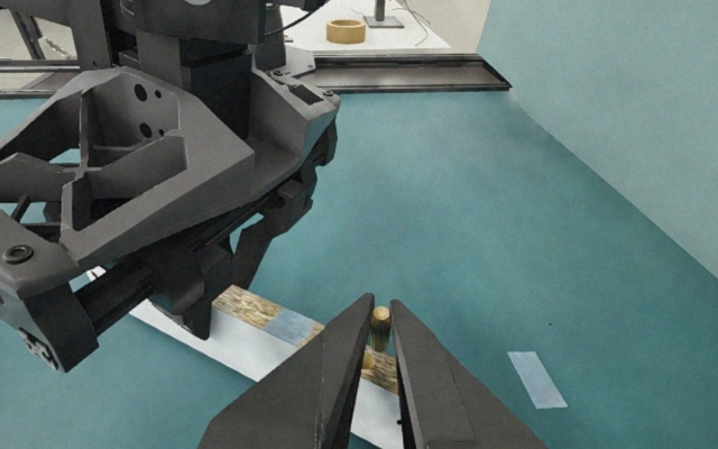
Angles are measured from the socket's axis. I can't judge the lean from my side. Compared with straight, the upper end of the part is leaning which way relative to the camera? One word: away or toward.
toward
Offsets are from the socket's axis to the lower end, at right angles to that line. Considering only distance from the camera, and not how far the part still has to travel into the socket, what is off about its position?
It is too far from the camera
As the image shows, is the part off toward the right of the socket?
Yes
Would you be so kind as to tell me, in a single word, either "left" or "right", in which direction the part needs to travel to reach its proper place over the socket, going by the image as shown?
left
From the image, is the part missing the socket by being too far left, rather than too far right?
No
